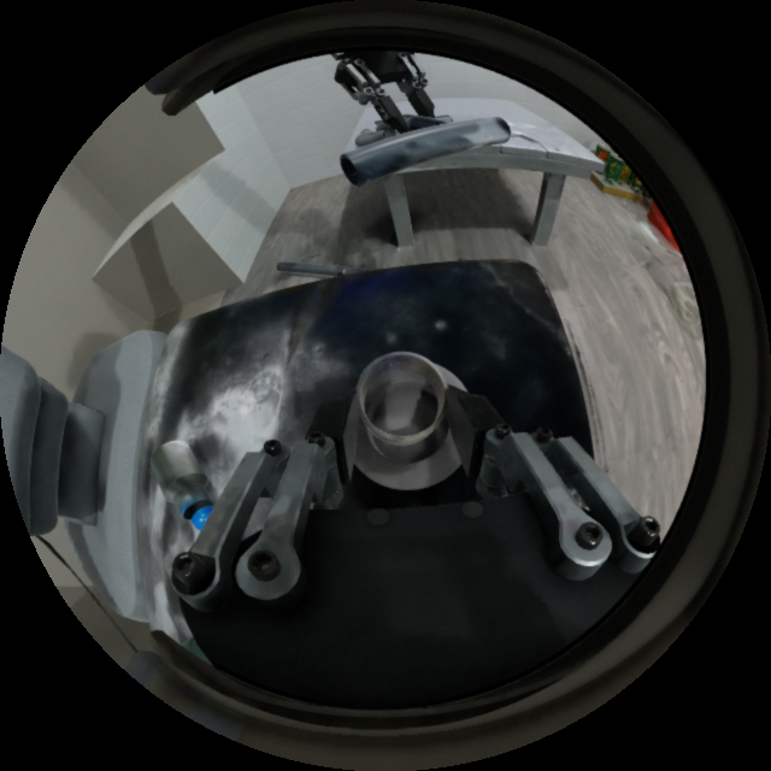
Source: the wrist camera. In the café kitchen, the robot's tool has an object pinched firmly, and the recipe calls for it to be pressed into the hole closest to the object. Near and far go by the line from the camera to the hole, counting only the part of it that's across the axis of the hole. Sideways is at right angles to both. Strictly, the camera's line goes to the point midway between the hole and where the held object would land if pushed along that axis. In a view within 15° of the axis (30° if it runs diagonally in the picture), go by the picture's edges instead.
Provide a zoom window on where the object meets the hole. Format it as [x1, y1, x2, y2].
[320, 350, 480, 510]
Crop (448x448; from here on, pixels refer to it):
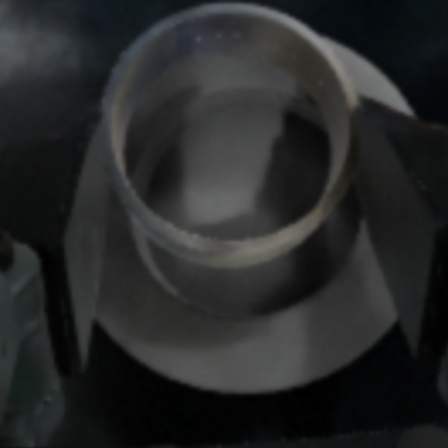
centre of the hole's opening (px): (244, 198)
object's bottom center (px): (227, 151)
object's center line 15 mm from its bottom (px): (230, 129)
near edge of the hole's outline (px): (299, 303)
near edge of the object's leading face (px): (280, 255)
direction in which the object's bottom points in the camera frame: [0.03, 0.33, 0.95]
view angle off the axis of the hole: 15°
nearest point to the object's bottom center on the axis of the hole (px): (240, 191)
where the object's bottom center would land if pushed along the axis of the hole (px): (231, 160)
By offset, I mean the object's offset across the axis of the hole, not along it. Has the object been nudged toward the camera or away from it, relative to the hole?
Away from it
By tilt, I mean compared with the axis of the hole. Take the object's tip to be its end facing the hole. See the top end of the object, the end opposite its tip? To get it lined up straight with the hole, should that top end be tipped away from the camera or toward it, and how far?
Away from the camera, 6 degrees.
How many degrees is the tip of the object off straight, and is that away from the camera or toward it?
6°, away from the camera
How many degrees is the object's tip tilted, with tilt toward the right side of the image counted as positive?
-8°
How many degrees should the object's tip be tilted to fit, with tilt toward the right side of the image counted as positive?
8°
